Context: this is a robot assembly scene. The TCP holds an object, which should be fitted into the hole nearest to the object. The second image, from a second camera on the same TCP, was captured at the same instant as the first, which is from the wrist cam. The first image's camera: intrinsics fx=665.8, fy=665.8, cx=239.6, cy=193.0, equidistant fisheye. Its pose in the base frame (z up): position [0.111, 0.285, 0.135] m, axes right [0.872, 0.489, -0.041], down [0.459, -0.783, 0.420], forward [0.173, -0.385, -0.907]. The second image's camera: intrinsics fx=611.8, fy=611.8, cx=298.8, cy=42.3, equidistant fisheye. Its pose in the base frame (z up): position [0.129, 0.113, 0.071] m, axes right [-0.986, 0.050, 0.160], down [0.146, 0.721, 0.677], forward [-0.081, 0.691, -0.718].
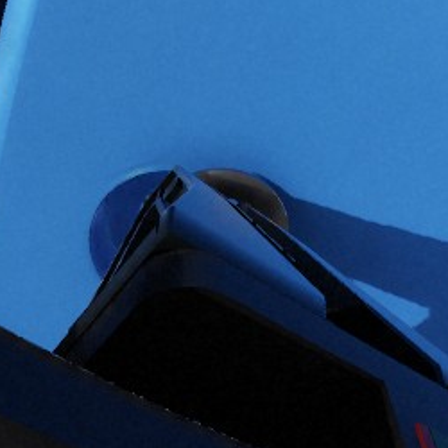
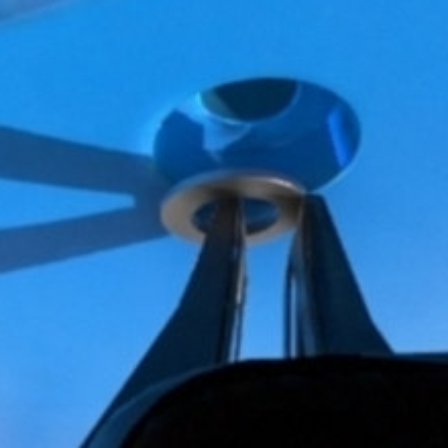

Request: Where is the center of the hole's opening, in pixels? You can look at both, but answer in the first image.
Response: (172, 250)

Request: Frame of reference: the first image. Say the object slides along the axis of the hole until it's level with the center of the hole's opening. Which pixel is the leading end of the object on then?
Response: (222, 222)

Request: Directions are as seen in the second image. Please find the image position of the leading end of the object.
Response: (234, 206)

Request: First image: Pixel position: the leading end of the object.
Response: (221, 229)

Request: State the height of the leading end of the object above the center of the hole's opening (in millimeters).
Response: 3.7

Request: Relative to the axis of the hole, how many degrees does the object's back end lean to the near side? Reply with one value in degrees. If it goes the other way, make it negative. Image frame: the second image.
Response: -3.4

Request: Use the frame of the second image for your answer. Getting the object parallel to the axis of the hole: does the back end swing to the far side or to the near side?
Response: near side

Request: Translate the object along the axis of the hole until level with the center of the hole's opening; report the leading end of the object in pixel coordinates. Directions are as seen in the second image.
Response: (232, 191)

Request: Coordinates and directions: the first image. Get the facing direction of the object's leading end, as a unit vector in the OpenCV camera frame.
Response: [-0.01, -0.38, 0.92]

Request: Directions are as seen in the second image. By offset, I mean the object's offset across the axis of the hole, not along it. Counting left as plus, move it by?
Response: -5.9 mm

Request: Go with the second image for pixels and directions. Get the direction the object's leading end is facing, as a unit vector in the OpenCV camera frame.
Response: [-0.14, -0.72, 0.68]

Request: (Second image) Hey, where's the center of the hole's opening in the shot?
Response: (257, 151)

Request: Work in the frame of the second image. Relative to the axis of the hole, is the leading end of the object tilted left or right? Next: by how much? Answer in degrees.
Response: 1.3° right

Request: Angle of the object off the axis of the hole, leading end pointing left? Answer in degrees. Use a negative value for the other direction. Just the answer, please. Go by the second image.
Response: -1.3

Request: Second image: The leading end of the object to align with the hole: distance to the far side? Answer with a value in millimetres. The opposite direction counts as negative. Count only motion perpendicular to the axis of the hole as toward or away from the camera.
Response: -12.8

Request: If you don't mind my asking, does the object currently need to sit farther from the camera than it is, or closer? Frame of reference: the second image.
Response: closer

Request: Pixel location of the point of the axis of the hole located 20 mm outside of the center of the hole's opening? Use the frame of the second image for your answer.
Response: (271, 242)

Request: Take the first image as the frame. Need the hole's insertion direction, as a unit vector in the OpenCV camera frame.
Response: [0.04, -0.42, 0.91]

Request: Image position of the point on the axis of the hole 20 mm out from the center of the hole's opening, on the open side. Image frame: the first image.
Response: (160, 297)

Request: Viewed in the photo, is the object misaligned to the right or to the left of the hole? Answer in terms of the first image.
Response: Right

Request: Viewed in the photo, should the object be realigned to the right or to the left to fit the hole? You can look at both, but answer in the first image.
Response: Left
